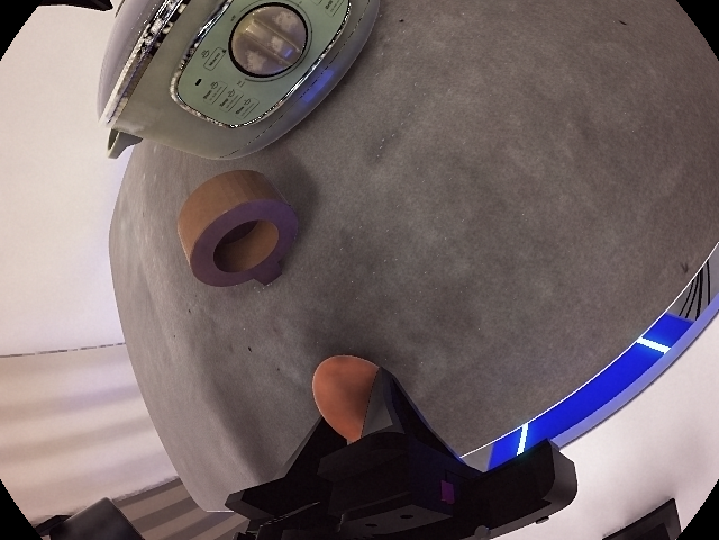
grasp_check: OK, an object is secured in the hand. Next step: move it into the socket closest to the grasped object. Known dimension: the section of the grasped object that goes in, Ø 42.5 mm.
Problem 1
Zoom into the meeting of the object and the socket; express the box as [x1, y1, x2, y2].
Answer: [90, 120, 410, 440]
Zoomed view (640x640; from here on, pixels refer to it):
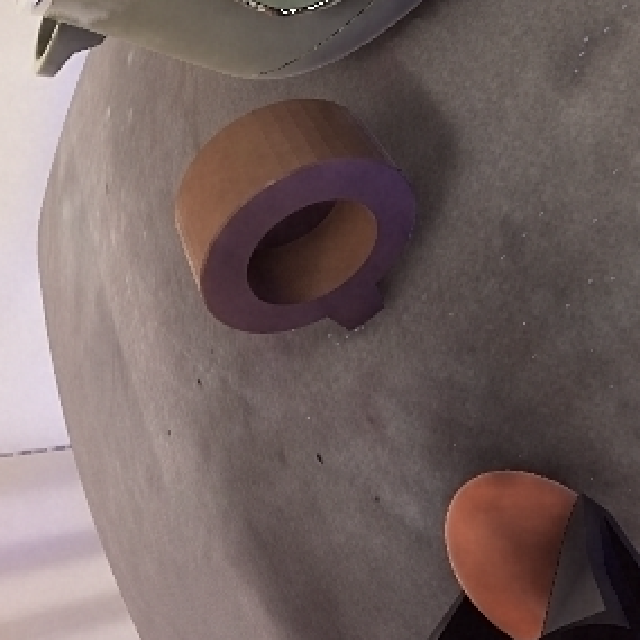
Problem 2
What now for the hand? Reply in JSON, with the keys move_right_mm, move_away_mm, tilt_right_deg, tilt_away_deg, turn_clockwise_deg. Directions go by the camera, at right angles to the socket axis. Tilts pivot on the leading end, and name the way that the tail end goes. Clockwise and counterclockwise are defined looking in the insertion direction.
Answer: {"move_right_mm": -0.8, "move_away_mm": -19.8, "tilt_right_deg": -10, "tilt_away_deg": 1, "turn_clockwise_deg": 0}
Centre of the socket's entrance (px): [313, 255]
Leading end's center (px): [462, 487]
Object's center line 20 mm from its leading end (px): [513, 536]
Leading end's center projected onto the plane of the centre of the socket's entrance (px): [333, 285]
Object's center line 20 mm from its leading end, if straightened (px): [503, 545]
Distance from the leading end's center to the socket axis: 19.8 mm
